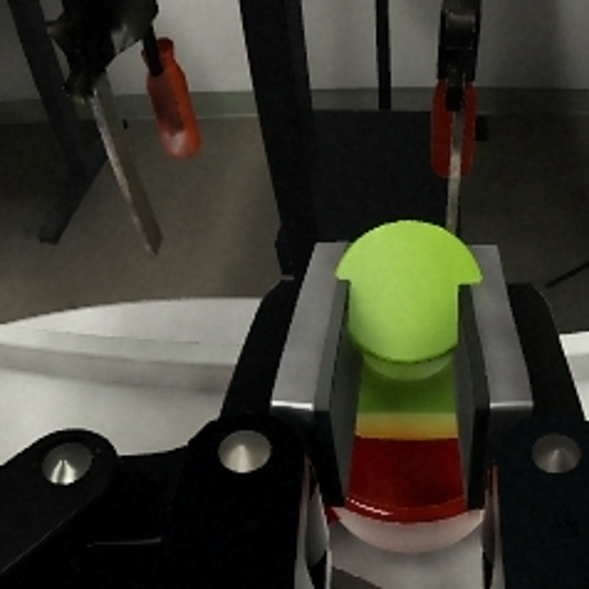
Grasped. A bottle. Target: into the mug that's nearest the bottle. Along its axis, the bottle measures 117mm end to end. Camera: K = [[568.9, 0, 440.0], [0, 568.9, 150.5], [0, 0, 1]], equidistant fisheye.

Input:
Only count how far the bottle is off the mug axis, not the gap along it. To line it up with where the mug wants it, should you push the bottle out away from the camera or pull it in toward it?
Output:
Push out
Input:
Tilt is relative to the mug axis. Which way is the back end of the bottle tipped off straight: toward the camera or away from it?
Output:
The back end is tipped toward the camera.
